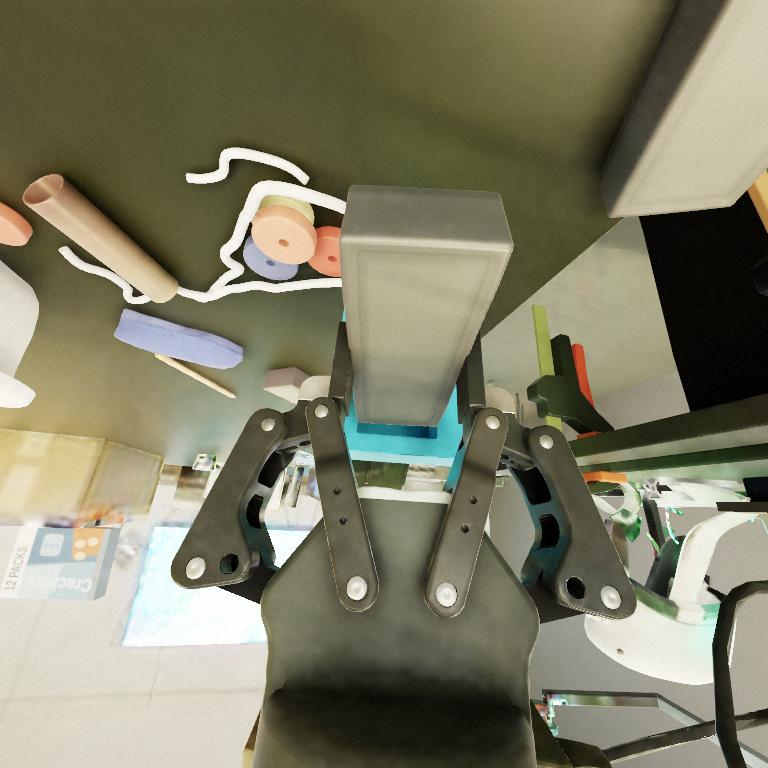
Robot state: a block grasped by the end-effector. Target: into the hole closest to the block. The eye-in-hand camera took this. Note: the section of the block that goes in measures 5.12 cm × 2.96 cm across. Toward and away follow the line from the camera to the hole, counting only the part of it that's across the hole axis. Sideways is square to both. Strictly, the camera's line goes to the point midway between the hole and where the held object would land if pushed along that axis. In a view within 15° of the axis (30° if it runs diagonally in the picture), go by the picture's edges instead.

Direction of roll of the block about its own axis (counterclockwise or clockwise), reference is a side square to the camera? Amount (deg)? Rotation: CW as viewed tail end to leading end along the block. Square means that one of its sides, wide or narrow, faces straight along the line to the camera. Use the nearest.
6° counterclockwise
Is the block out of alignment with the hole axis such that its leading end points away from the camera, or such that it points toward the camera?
Toward
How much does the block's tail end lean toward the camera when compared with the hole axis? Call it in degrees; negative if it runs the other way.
-8
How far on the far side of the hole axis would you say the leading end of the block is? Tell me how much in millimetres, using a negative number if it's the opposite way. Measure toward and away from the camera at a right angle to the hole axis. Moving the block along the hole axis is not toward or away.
2.7
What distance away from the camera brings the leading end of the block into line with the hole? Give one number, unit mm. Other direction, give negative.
-2.7
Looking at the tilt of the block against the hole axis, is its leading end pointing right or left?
Right
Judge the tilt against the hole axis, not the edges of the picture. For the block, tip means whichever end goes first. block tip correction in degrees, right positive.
-8
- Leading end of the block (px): (397, 404)
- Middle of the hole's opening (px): (398, 412)
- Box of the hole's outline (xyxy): [356, 387, 437, 439]
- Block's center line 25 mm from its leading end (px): (400, 384)
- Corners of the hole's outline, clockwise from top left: (360, 387), (437, 394), (437, 439), (356, 432)
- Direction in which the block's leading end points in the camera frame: [-0.03, 0.52, 0.85]
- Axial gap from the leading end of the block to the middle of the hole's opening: 6.6 mm
